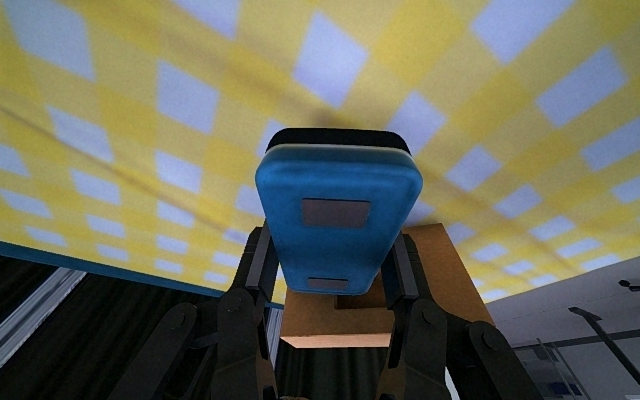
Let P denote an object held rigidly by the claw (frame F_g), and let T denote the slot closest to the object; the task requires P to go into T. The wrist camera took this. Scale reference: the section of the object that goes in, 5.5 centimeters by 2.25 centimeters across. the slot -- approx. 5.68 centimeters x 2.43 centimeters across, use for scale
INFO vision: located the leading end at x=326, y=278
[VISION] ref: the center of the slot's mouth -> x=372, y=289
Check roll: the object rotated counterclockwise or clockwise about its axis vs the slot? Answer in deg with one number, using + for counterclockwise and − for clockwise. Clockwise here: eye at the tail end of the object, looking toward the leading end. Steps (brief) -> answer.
Across its leading end, its midline runs from x=297, y=276 to x=356, y=280
Matched to the slot, that would run from x=297, y=277 to x=356, y=279
So it's rolled about 2° clockwise
Final answer: -2
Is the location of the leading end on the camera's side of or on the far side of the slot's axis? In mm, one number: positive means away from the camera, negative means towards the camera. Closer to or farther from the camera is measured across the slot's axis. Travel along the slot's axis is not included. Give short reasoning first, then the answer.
Leading end at x=326, y=278, slot at x=372, y=289
Gap along the axis ≈ 7.5 mm
Pushed straight in, it lands at x=329, y=282
Its miss has a component of 20.1 px away from the camera
Scale that way ≈ 1.36 px/mm
Offset = 20.1 / 1.36 = 14.8 mm
Final answer: 14.8
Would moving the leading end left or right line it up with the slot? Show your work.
Leading end at x=326, y=278, slot at x=372, y=289
Gap along the axis ≈ 7.5 mm
Pushed straight in, it lands at x=329, y=282
Its miss has a component of 39.2 px left
Scale that way ≈ 1.35 px/mm
Offset = 39.2 / 1.35 = 29.0 mm
Final answer: Right
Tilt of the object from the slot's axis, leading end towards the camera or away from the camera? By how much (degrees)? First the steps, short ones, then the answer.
Leading end at x=326, y=278
50 mm back along its center line: x=330, y=243
If it were straight, that would be at x=308, y=240
The difference has a component of 8.0 px towards the camera
At about 1.45 px/mm, that's 8.0 / 1.45 = 5.5 mm
Its tail end leans asin(5.5 / 50) = 6° that way, so its leading end points away from the camera
Final answer: 6° away
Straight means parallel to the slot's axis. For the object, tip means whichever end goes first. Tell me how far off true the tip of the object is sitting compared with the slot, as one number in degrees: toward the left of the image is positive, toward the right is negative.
13°
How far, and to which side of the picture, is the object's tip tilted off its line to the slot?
13° to the left
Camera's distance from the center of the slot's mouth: 16.1 cm
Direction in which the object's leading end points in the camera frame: [-0.01, 0.68, 0.73]
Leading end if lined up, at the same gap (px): x=372, y=285
